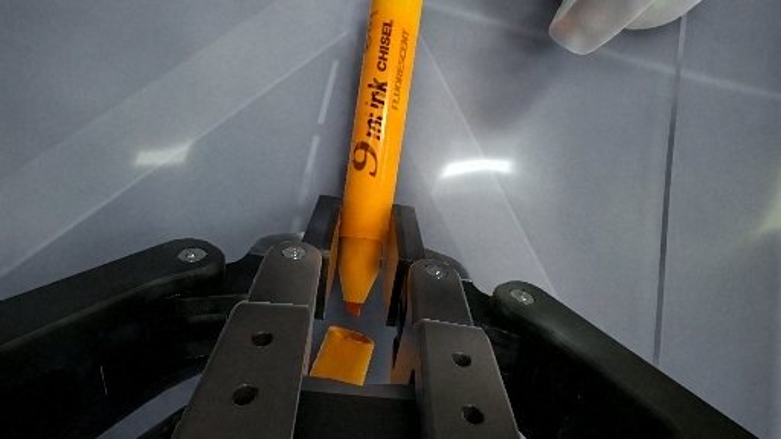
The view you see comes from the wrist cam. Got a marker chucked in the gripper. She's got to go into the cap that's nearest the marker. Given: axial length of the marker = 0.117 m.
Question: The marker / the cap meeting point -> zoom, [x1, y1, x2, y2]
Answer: [250, 220, 410, 380]
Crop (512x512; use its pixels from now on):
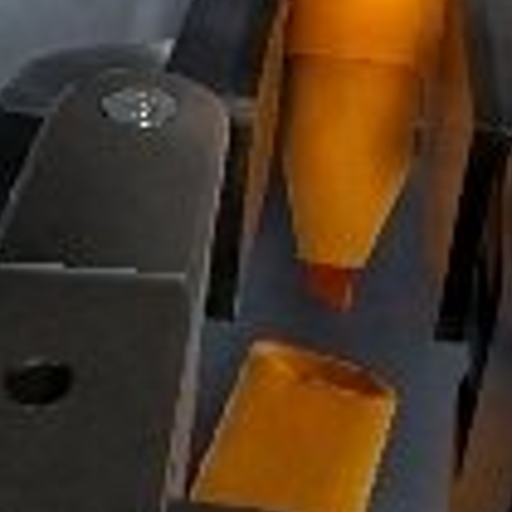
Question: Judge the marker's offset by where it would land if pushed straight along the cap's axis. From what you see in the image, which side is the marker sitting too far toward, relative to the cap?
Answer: The left
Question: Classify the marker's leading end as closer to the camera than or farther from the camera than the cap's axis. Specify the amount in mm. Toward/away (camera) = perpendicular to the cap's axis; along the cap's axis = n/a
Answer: Can't tell exactly from this view: probably between 8.0 mm closer and 3.0 mm farther. I'd look again from closer, or from another side.
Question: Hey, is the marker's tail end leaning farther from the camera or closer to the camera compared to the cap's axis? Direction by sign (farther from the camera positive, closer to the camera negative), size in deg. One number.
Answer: -2.3
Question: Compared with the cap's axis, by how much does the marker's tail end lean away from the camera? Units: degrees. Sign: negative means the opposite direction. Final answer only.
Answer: -2.3
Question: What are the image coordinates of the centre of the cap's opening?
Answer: [325, 369]
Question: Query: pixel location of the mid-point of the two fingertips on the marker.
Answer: [363, 27]
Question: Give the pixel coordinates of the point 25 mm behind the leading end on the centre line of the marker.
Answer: [363, 73]
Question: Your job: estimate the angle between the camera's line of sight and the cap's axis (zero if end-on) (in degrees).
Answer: 79.7 degrees
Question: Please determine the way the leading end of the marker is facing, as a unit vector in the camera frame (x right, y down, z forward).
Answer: [-0.13, 0.99, -0.10]
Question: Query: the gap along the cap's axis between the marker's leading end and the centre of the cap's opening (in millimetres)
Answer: 5.8 mm
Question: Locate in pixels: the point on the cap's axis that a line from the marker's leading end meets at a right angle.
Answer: [344, 315]
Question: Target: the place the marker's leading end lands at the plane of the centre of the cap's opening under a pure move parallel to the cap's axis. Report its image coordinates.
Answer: [311, 364]
